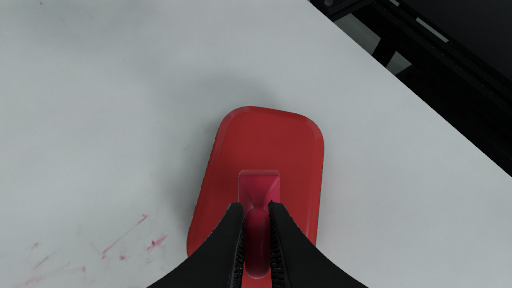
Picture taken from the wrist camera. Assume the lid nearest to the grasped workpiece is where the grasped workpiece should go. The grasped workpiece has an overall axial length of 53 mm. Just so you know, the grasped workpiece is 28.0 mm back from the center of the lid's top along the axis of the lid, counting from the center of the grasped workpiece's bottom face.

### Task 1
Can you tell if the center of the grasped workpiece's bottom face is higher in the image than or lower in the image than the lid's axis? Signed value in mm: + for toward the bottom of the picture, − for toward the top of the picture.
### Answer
20.9
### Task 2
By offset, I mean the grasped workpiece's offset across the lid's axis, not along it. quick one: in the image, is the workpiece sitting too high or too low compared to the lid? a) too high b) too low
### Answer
b
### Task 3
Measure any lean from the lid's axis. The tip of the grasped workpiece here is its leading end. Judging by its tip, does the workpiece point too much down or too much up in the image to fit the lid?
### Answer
up
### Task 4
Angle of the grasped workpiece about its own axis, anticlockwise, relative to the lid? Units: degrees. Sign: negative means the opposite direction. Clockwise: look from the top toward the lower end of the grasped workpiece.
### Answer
11
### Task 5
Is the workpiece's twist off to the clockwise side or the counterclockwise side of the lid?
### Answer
counterclockwise
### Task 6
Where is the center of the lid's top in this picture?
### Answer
(260, 184)
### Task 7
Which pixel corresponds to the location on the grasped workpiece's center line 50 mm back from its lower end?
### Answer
(257, 245)
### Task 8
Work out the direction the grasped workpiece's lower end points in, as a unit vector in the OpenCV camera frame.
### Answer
[0.03, -0.10, 0.99]
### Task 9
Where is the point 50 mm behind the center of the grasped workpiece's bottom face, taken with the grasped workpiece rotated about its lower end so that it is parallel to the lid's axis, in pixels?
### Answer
(262, 175)
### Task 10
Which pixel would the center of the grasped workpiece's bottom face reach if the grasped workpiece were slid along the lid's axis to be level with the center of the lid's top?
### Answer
(258, 215)
